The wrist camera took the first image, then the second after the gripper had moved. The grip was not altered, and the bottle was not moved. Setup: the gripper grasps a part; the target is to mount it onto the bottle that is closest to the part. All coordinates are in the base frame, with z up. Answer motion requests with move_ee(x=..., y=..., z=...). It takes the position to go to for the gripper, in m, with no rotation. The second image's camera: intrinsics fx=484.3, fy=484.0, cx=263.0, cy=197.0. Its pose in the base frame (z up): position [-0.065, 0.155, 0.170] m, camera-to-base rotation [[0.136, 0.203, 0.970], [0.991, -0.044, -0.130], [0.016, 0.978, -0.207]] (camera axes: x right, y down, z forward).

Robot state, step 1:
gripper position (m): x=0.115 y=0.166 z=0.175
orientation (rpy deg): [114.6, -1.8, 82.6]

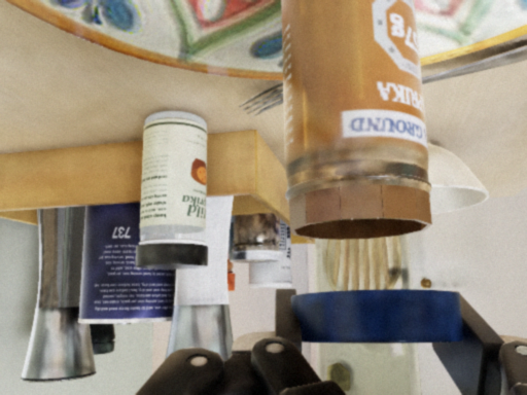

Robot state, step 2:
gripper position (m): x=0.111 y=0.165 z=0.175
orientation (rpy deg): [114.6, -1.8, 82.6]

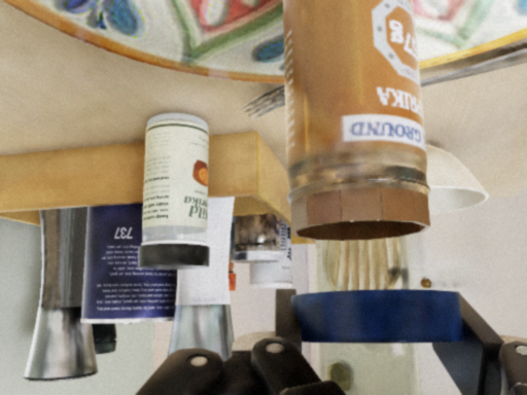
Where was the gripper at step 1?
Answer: x=0.115 y=0.166 z=0.175
